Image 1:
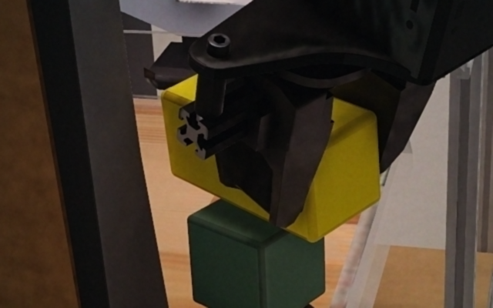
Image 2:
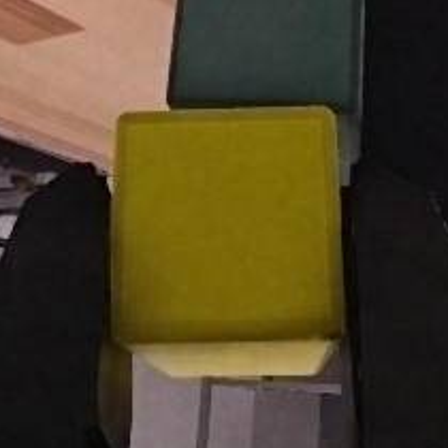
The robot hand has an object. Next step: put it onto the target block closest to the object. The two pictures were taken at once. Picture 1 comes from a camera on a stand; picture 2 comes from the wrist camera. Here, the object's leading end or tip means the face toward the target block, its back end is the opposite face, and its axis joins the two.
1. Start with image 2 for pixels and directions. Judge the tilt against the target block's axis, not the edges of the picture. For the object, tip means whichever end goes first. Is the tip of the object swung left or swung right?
It's swung left.
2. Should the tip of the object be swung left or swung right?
It should be swung right.
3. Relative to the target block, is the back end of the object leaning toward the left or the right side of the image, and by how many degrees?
Toward the right side, 5 degrees
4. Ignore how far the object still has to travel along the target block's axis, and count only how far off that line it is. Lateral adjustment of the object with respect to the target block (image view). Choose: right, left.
Right
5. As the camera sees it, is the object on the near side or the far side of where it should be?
the near side
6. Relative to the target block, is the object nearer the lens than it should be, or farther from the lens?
Nearer
